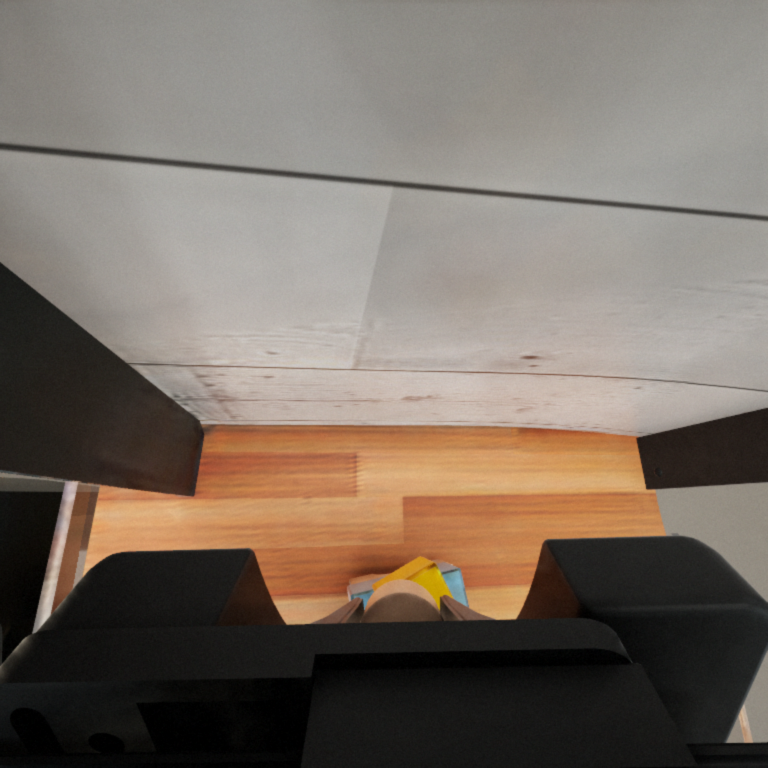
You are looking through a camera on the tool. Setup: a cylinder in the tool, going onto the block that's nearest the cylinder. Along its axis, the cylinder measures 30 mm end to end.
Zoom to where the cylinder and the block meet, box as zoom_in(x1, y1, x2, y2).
zoom_in(260, 480, 500, 720)
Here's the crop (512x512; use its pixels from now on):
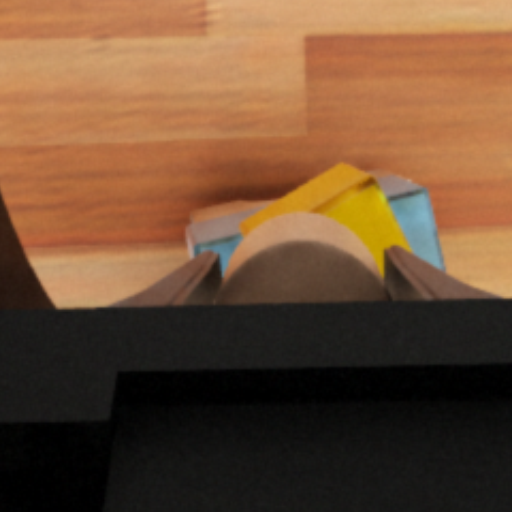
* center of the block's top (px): [348, 276]
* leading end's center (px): [302, 301]
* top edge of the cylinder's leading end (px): [301, 211]
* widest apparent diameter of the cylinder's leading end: 186 px
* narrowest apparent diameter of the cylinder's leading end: 164 px
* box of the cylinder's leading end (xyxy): [220, 211, 385, 397]
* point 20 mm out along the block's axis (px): [374, 300]
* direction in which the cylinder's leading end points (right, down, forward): [0.04, 0.31, 0.95]
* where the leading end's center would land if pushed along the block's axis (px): [275, 266]
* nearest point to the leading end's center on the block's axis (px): [388, 313]
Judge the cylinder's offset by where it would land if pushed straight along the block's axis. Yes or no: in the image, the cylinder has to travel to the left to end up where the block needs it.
No
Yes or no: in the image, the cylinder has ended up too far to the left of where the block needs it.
Yes
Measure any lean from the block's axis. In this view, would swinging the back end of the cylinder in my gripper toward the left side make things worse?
Yes
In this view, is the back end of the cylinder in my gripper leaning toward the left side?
Yes
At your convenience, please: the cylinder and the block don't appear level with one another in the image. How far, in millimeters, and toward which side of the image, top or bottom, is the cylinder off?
Toward the top, 2.5 mm
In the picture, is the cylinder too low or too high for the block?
It's too high in the picture.
